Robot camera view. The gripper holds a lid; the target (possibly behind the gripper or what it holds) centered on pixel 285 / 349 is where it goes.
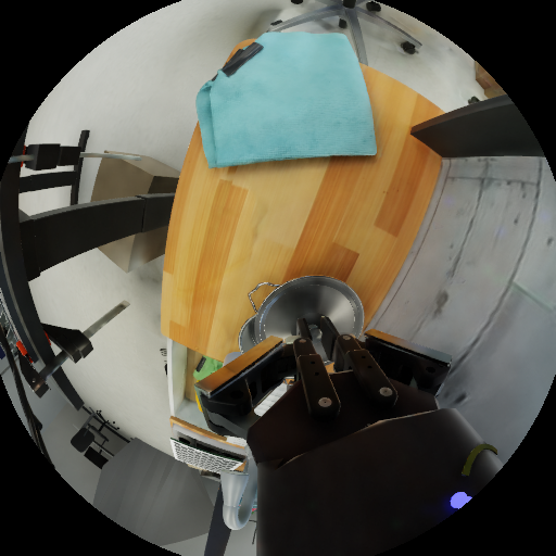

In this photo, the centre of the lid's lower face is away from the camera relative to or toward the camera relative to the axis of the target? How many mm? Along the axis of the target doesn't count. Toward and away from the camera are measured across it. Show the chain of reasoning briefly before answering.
Leading end at (310, 327), target at (285, 349)
Gap along the axis ≈ 7.9 mm
Pushed straight on, it lands at (310, 322)
Its miss has a component of 27.3 px toward the camera
Scale that way ≈ 0.81 px/mm
Offset = 27.3 / 0.81 = 33.7 mm
Final answer: Toward, 33.7 mm
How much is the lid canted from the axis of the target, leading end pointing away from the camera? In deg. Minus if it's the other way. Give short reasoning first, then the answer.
Leading end at (310, 327)
10 mm back along its center line: (312, 334)
If it were straight, that would be at (311, 334)
The difference has a component of 0.5 px toward the camera
At about 0.93 px/mm, that's 0.5 / 0.93 = 0.5 mm
Its tail end leans asin(0.5 / 10) = 3° that way, so its leading end points away from the camera
Final answer: 3
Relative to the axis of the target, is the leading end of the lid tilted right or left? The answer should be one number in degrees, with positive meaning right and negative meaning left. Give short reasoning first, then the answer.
Leading end at (310, 327)
10 mm back along its center line: (312, 334)
If it were straight, that would be at (311, 334)
The difference has a component of 1.6 px right
At about 1.18 px/mm, that's 1.6 / 1.18 = 1.4 mm
Its tail end leans asin(1.4 / 10) = 8° that way, so its leading end points left
Final answer: -8
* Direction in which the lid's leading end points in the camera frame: [-0.02, -0.33, 0.94]
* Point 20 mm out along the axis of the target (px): (283, 363)
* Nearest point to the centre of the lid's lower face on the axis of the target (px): (284, 354)
